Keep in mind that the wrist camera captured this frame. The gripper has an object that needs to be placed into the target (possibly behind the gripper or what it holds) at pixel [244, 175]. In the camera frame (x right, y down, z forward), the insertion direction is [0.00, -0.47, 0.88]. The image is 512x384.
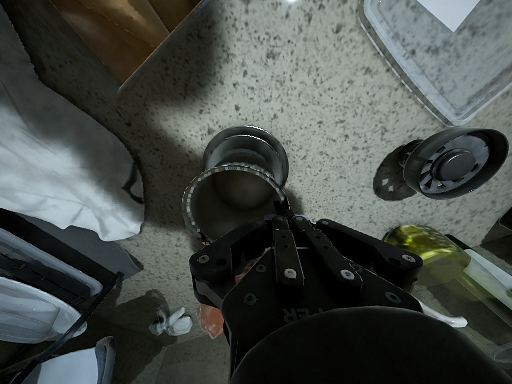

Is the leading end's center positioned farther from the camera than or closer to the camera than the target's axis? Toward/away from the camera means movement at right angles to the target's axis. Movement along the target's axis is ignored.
farther
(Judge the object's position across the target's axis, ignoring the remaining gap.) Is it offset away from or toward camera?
Away
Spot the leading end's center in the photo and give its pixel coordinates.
[243, 183]
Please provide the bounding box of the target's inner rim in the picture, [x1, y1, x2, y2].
[207, 136, 281, 206]
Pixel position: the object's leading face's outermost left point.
[212, 177]
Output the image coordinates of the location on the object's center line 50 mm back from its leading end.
[239, 200]
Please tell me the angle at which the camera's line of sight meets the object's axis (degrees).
24.6 deg
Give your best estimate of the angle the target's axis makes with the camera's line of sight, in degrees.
22.4 deg
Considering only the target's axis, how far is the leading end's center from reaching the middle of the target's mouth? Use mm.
Can't tell exactly at this size: probably 2 to 26 mm. A closer look would help.
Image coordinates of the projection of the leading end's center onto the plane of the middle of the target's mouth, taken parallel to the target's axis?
[243, 181]
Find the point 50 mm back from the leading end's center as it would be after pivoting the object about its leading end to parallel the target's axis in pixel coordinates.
[240, 201]
